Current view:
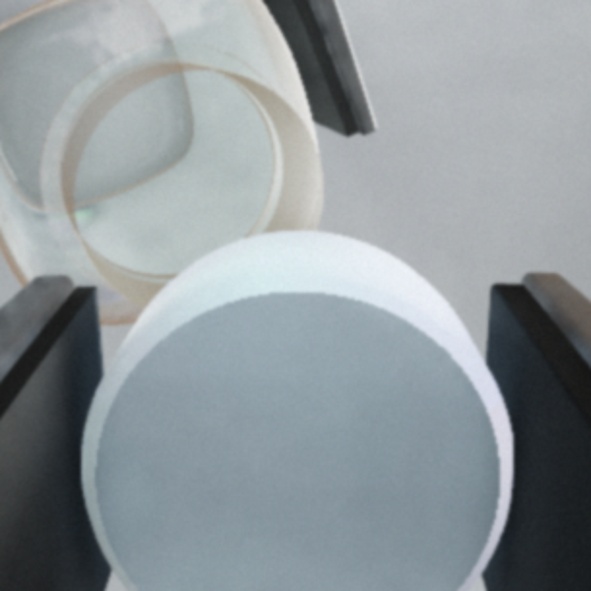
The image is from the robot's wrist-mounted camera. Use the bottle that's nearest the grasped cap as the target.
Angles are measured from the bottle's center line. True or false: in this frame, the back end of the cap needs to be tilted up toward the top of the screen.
False

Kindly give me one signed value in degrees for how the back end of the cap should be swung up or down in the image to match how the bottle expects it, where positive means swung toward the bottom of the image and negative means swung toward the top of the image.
+3.7°

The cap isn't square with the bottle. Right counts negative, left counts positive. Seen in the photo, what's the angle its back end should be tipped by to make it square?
-18.1°

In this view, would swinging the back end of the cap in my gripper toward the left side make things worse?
Yes

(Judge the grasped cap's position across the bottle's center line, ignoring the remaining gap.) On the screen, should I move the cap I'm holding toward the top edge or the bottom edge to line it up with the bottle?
top

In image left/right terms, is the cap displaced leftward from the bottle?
No

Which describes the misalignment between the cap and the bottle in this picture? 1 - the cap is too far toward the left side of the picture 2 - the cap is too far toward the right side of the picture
2

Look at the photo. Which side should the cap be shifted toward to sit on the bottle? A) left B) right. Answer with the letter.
A
